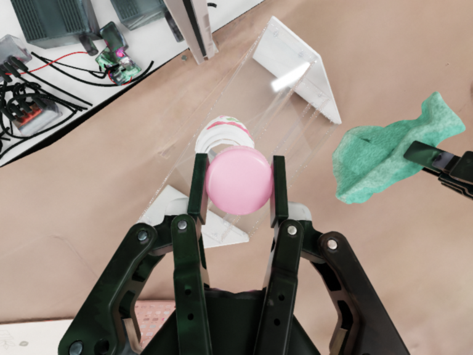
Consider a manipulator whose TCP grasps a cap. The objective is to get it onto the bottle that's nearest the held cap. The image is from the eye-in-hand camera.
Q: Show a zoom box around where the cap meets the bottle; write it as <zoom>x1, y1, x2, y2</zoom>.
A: <zoom>170, 90, 300, 220</zoom>
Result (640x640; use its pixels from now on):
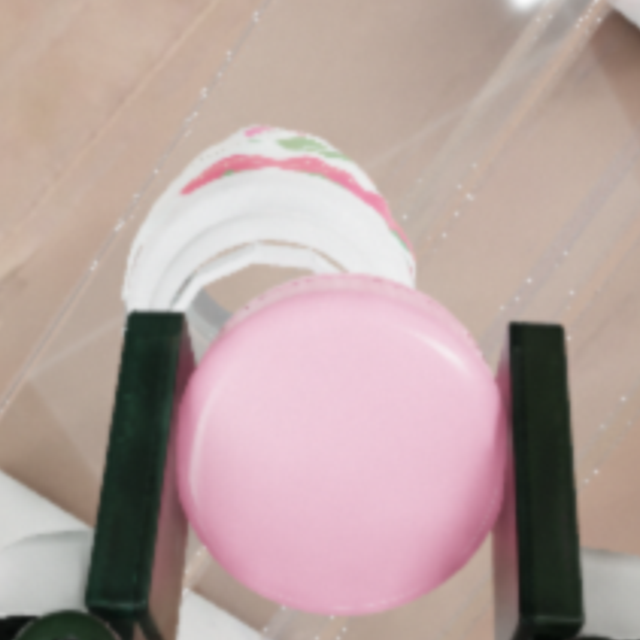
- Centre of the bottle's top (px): (271, 368)
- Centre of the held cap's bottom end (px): (343, 428)
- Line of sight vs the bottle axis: 12°
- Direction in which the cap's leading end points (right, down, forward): [0.03, -0.26, 0.97]
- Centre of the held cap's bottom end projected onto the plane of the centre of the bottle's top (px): (333, 384)
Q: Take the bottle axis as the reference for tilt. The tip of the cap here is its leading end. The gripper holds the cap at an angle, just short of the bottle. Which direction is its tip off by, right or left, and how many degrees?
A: Right, 4 degrees
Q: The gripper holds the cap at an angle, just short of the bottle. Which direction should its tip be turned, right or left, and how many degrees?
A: Left, 4 degrees
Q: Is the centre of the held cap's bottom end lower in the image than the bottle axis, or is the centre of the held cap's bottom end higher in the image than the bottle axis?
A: Lower
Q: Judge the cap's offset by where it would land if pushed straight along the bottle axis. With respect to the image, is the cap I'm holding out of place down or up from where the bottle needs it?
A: down
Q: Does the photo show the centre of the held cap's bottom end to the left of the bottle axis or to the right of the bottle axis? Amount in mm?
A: 9.2 mm right
